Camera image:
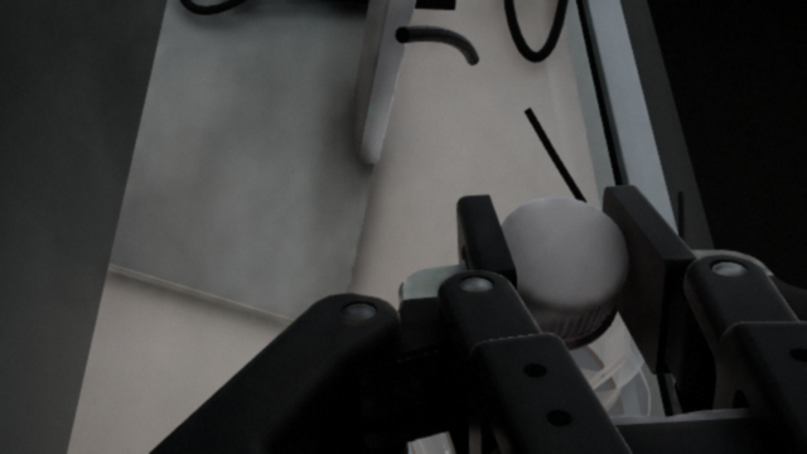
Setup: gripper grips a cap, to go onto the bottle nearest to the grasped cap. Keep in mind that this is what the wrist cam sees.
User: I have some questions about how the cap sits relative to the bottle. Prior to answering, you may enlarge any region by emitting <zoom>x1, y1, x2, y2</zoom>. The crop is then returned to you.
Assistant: <zoom>330, 144, 640, 454</zoom>
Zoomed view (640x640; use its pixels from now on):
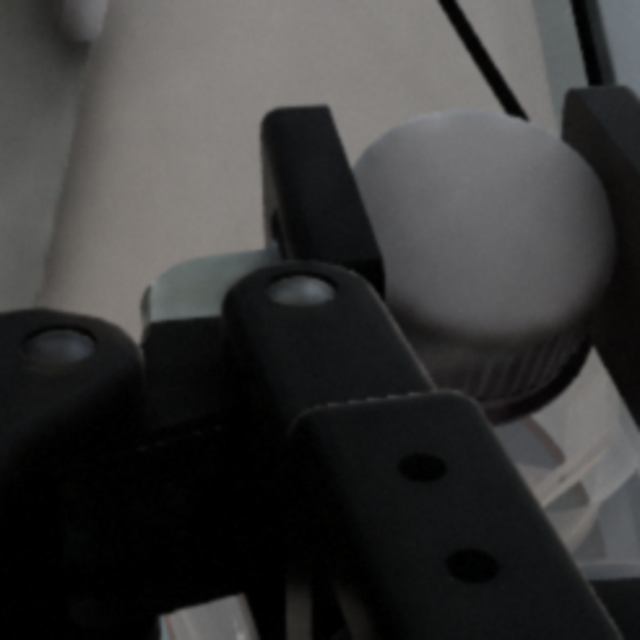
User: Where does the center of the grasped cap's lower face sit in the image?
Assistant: (454, 303)
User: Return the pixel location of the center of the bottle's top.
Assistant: (522, 384)
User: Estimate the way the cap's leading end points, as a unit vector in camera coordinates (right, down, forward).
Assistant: [0.01, 0.54, 0.84]
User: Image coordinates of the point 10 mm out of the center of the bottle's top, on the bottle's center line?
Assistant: (552, 345)
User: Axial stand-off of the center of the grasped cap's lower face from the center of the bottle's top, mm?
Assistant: 7 mm
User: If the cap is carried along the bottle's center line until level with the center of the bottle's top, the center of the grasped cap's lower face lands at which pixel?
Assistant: (437, 330)
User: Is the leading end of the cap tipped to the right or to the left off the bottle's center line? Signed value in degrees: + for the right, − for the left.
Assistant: 7
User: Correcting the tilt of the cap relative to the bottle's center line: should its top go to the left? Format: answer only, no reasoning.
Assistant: No
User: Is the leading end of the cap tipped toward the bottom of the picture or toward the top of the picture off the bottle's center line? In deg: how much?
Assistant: Down, 3°
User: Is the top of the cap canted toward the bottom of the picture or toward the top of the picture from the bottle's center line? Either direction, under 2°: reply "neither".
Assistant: Up
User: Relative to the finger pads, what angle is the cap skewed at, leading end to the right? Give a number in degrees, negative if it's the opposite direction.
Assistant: 0
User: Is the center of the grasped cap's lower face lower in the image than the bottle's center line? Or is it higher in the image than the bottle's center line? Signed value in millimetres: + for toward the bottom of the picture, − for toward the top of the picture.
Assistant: -6
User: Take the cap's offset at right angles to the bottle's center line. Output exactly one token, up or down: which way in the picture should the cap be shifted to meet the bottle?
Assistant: down
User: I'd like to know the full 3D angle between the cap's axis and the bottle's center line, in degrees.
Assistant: 8°
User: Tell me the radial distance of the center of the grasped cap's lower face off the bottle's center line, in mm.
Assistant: 10 mm
